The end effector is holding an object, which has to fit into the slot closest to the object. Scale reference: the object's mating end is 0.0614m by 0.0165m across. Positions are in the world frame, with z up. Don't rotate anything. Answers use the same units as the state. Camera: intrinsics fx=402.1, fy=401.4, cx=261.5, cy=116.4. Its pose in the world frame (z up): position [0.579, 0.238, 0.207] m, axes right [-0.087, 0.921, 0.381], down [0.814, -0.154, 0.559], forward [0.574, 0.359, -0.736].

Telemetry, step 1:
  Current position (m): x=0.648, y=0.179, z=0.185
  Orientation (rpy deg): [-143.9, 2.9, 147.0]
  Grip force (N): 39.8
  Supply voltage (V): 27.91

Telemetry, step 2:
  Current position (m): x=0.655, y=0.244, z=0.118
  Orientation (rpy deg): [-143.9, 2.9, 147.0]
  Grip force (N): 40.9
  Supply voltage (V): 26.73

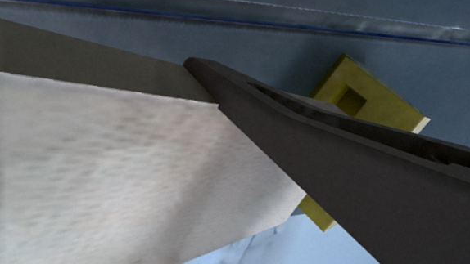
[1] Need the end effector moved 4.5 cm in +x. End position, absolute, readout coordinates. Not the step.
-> x=0.700, y=0.244, z=0.118

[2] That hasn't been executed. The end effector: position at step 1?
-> x=0.648, y=0.179, z=0.185

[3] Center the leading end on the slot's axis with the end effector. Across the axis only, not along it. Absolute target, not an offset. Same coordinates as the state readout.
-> x=0.646, y=0.241, z=0.102
